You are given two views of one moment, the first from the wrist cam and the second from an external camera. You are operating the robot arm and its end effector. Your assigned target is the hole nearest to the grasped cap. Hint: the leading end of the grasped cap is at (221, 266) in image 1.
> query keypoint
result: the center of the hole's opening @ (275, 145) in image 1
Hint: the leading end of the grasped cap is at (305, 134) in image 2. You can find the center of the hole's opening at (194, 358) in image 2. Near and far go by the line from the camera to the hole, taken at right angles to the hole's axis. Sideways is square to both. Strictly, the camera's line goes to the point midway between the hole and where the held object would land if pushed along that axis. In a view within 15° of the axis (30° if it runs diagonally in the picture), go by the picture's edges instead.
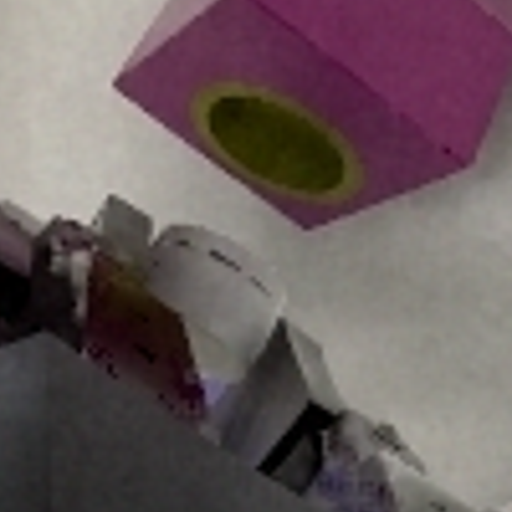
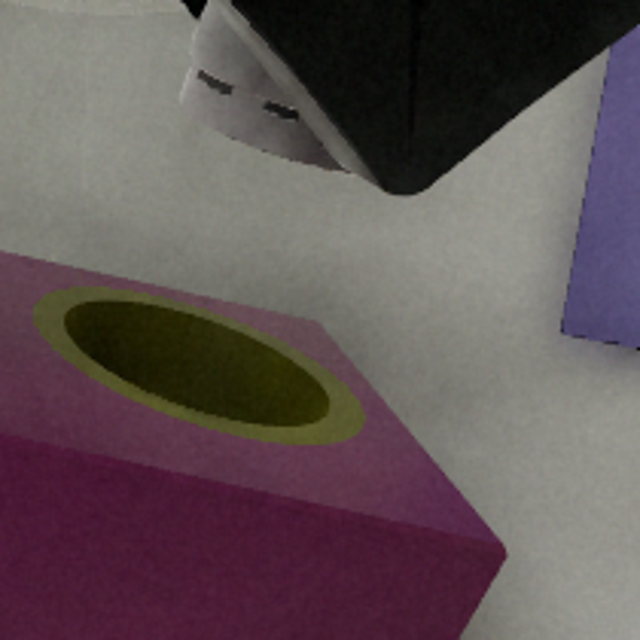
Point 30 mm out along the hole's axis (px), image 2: (340, 15)
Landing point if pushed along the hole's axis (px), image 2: (211, 351)
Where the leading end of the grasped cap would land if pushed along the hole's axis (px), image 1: (281, 159)
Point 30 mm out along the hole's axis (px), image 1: (182, 310)
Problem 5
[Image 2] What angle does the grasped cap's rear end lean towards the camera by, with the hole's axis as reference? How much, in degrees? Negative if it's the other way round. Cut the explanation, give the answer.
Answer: 1
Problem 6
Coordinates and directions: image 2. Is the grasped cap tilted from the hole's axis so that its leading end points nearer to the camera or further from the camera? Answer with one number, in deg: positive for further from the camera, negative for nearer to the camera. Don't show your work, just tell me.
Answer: 1
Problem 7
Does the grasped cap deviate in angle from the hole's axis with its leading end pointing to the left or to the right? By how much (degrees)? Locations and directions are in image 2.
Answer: Right, 1°
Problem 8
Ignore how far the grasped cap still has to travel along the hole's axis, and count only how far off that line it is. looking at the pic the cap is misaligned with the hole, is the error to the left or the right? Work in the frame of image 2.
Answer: to the right
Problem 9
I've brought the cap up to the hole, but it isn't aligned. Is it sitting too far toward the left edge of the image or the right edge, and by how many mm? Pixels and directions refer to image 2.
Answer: The right edge, 1 mm
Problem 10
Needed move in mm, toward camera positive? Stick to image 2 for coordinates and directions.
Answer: 3 mm
